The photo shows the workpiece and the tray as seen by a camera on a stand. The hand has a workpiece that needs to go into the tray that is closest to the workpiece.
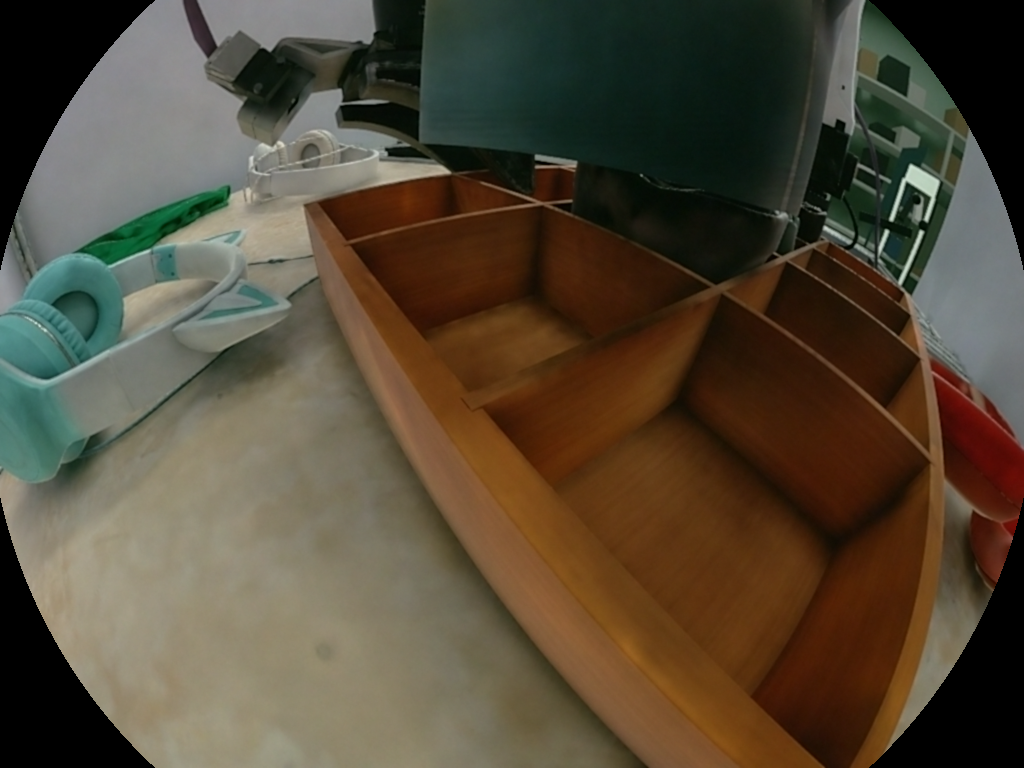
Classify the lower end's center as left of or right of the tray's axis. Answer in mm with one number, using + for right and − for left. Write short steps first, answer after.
Lower end at [619, 160], tray at [523, 254]
Gap along the axis ≈ 31.6 mm
Pushed straight in, it lands at [598, 279]
Its miss has a component of 77.8 px right
Scale that way ≈ 3.66 px/mm
Offset = 77.8 / 3.66 = 21.3 mm
Final answer: 21.3
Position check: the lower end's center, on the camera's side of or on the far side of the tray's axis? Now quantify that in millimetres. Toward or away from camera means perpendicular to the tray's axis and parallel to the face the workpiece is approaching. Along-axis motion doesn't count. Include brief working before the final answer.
Lower end at [619, 160], tray at [523, 254]
Gap along the axis ≈ 31.6 mm
Pushed straight in, it lands at [598, 279]
Its miss has a component of 13.7 px towards the camera
Scale that way ≈ 1.47 px/mm
Offset = 13.7 / 1.47 = 9.3 mm
Final answer: 9.3 mm to the camera's side
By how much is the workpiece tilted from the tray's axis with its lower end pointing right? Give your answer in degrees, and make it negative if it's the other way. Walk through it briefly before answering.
Lower end at [619, 160]
30 mm back along its center line: [637, 41]
If it were straight, that would be at [634, 39]
The difference has a component of 4.5 px right
At about 4.67 px/mm, that's 4.5 / 4.67 = 1.0 mm
Its top leans asin(1.0 / 30) = 2° that way, so its lower end points left
Final answer: -2
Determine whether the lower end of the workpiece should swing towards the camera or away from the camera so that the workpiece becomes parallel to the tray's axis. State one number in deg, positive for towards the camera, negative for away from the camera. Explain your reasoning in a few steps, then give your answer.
Lower end at [619, 160]
30 mm back along its center line: [637, 41]
If it were straight, that would be at [634, 39]
The difference has a component of 1.9 px away from the camera
At about 1.03 px/mm, that's 1.9 / 1.03 = 1.8 mm
Its top leans asin(1.8 / 30) = 3° that way, so its lower end points towards the camera
Final answer: -3
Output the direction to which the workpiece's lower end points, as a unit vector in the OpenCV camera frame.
[-0.09, 0.76, 0.64]
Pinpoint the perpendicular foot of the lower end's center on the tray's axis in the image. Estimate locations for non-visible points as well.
[530, 145]
